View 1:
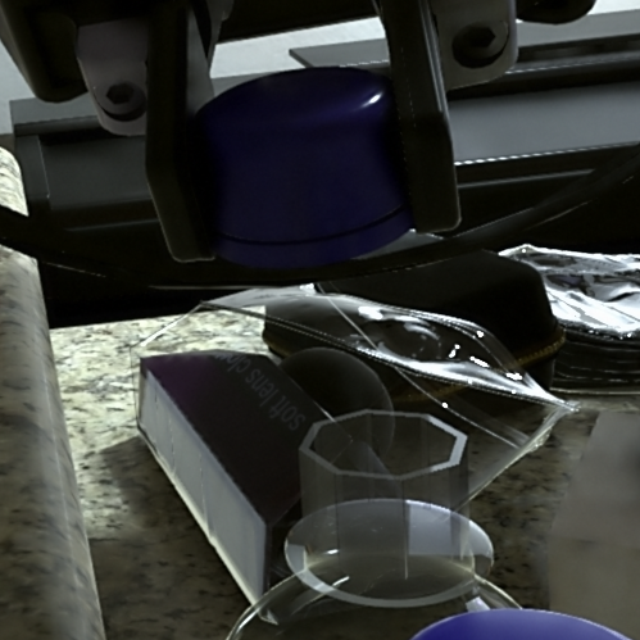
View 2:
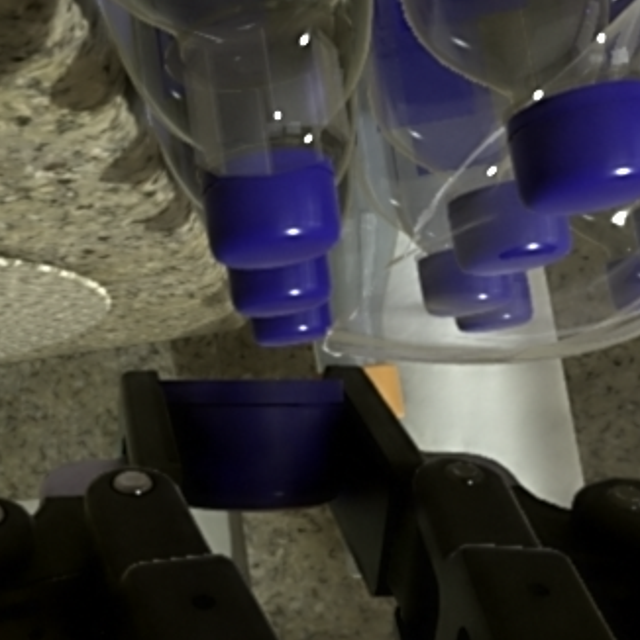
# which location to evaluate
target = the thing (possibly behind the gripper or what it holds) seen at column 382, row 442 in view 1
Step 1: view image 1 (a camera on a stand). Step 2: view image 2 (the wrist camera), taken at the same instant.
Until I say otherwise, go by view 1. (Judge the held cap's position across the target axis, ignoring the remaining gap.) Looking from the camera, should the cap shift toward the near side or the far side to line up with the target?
Far side
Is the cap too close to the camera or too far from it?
Too close
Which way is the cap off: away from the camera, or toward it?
toward
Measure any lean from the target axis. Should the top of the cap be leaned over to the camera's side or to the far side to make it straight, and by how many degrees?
To the far side, 7 degrees.
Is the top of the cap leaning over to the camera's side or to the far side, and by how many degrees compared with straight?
To the camera's side, 7 degrees.
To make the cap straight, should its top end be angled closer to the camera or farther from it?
It should be angled farther from the camera.
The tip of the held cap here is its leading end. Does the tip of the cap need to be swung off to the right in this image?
No.
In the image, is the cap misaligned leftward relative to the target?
Yes
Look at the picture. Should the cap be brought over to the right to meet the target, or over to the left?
right
